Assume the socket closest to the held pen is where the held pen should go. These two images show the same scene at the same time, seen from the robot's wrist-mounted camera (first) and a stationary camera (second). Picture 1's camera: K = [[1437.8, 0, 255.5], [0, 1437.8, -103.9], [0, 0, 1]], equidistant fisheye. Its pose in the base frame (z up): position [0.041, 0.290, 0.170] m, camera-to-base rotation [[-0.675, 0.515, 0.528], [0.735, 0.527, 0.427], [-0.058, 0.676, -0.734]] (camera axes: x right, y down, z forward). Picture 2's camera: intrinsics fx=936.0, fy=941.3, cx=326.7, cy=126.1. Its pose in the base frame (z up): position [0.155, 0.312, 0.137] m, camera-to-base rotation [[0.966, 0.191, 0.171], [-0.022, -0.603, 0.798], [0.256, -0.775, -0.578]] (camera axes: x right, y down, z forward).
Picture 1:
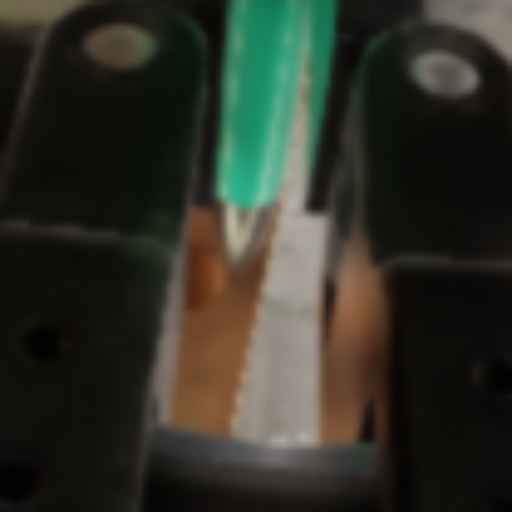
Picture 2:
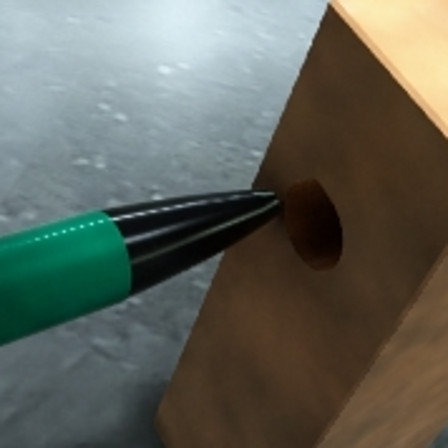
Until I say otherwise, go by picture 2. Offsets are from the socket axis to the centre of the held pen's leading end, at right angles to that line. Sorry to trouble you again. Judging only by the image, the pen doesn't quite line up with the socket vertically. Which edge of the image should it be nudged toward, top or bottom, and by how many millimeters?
Bottom, 3.7 mm
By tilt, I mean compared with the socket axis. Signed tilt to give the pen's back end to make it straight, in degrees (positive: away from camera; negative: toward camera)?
+2.5°
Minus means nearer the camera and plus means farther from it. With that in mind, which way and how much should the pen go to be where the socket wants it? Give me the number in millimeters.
-6.1 mm
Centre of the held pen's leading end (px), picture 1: (234, 264)
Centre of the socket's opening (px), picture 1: (183, 276)
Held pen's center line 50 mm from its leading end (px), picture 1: (264, 31)
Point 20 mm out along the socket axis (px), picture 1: (195, 192)
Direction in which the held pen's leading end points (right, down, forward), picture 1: [-0.08, 0.71, 0.70]
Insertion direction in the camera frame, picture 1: [-0.11, 0.73, 0.68]
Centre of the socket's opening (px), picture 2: (312, 223)
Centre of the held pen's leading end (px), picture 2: (272, 203)
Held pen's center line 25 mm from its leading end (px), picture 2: (82, 264)
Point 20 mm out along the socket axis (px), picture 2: (158, 276)
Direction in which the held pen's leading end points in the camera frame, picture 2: [0.74, -0.20, 0.64]
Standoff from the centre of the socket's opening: 0.3 mm
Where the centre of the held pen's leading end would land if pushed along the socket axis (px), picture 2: (275, 202)
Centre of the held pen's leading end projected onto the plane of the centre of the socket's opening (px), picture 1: (233, 266)
